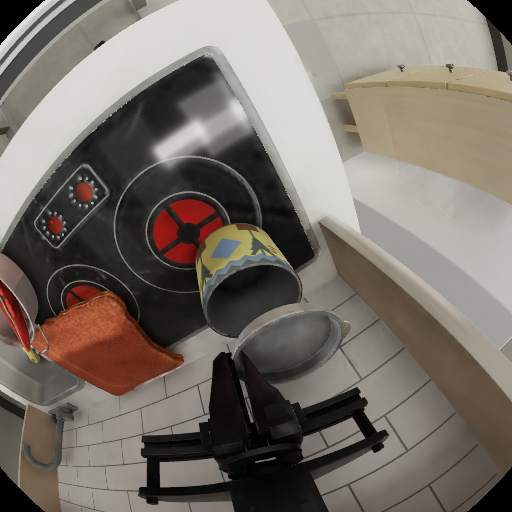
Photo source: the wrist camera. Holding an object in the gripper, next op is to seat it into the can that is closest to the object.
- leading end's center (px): (285, 341)
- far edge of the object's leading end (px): (295, 364)
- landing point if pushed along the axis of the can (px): (270, 310)
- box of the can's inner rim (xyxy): [207, 265, 299, 336]
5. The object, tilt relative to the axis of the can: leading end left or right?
right
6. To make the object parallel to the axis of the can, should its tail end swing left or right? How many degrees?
2 degrees right
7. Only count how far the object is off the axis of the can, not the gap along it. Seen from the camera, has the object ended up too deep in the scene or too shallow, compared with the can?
Too deep
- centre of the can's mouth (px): (255, 305)
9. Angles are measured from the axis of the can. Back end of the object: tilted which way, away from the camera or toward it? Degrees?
Toward the camera, 5°
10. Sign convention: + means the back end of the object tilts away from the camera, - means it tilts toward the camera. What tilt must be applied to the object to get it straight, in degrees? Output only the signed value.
+5
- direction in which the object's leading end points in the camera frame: [-0.24, -0.47, 0.85]
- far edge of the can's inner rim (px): (267, 330)
